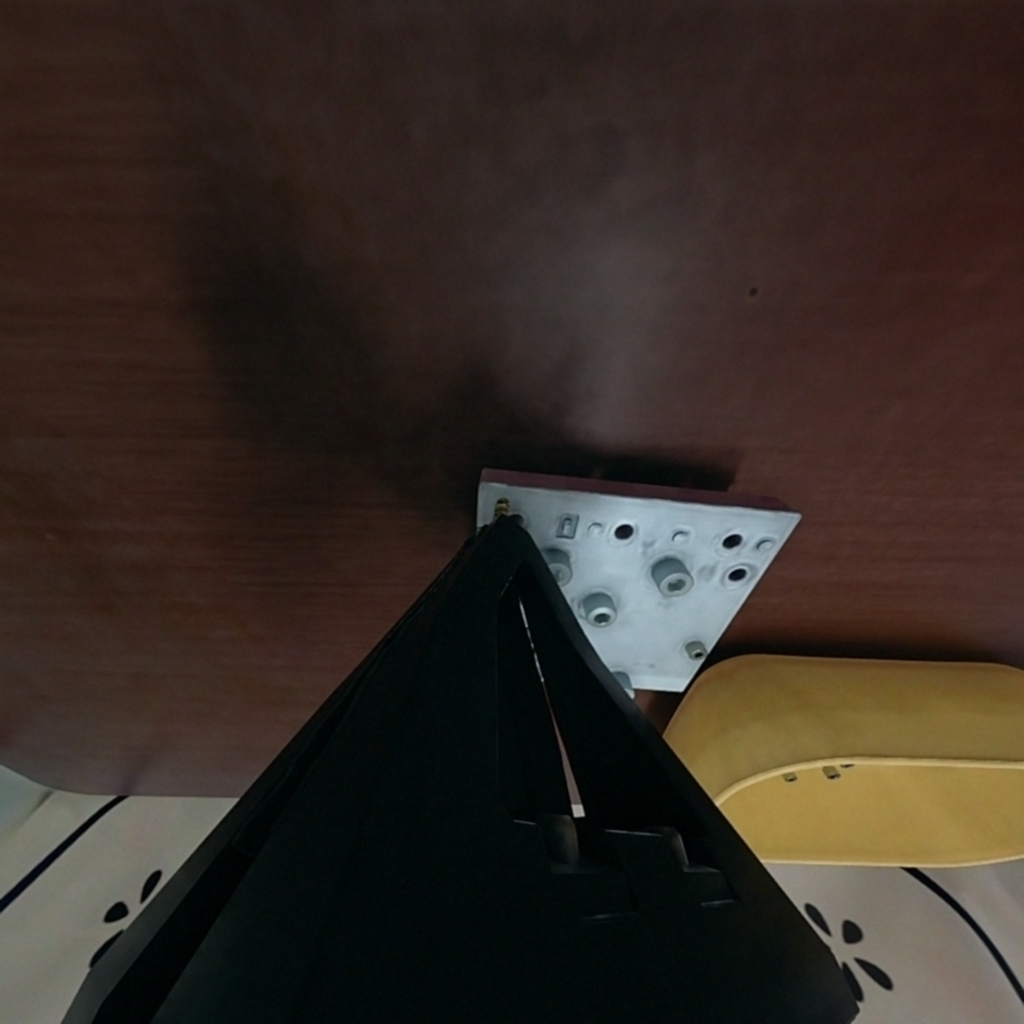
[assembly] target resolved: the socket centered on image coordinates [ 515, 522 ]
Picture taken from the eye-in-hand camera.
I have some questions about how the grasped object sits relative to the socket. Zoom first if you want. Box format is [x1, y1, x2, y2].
[460, 470, 560, 570]
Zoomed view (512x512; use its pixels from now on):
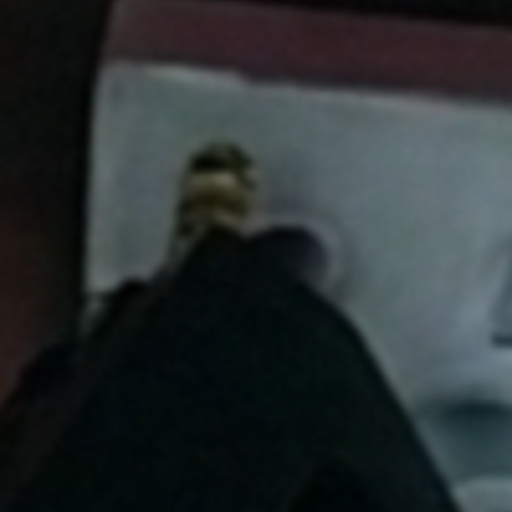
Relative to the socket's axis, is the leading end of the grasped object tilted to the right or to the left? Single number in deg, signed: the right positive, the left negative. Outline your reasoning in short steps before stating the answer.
Leading end at (220, 163)
10 mm back along its center line: (206, 257)
If it were straight, that would be at (214, 245)
The difference has a component of 7.5 px to the left
At about 16.43 px/mm, that's 7.5 / 16.43 = 0.5 mm
Its rear end leans asin(0.5 / 10) = 3° that way, so its leading end points to the right
Answer: +3
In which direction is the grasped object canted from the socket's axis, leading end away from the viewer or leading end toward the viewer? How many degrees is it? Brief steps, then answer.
If it were straight, the grasped object would be seen about 30° from end-on
It's seen about 35° from end-on
Its rear end leans 35 - 30 = 5° away from the viewer, so its leading end points toward the viewer
Answer: Toward, 5 deg
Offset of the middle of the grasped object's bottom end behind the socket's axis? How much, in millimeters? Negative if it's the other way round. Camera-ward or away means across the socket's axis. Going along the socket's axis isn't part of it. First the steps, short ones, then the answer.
Leading end at (220, 163), socket at (283, 267)
Gap along the axis ≈ 0.8 mm
Pushed straight in, it lands at (221, 157)
Its miss has a component of 107.1 px toward the viewer
Scale that way ≈ 12.6 px/mm
Offset = 107.1 / 12.6 = 8.5 mm
Answer: -8.5
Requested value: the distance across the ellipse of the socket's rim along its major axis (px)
94 px
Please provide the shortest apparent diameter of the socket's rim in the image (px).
79 px
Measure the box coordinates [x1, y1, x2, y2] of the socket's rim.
[236, 227, 331, 306]
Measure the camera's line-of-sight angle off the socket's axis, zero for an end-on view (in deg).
33 deg
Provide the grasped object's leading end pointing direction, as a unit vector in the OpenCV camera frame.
[0.06, -0.59, 0.80]
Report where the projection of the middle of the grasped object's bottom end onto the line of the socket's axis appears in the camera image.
(283, 274)
